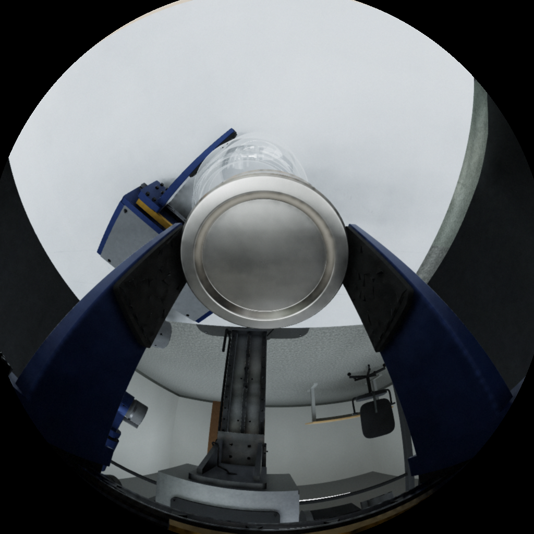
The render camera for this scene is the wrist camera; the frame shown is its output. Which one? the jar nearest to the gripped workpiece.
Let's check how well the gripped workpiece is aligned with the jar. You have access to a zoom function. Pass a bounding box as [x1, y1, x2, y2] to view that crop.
[140, 100, 400, 360]
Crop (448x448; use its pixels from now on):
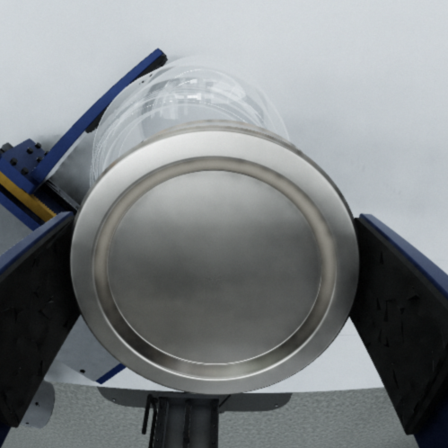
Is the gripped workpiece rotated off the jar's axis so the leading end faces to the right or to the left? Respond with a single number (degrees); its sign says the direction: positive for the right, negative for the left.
2
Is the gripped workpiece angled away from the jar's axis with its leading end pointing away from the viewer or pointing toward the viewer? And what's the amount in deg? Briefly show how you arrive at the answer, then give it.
Leading end at (215, 253)
20 mm back along its center line: (213, 286)
If it were straight, that would be at (212, 303)
The difference has a component of 15.4 px toward the viewer
At about 3.15 px/mm, that's 15.4 / 3.15 = 4.9 mm
Its tail end leans asin(4.9 / 20) = 14° that way, so its leading end points away from the viewer
Answer: 14 degrees away
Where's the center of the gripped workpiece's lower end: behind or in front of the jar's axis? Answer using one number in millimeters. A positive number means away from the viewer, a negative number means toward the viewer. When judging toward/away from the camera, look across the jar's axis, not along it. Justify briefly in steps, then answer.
Leading end at (215, 253), jar at (182, 194)
Gap along the axis ≈ 16.4 mm
Pushed straight on, it lands at (216, 223)
Its miss has a component of 24.1 px away from the viewer
Scale that way ≈ 2.78 px/mm
Offset = 24.1 / 2.78 = 8.7 mm
Answer: 8.7
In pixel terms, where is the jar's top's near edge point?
(195, 95)
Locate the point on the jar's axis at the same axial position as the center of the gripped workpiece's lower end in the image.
(175, 221)
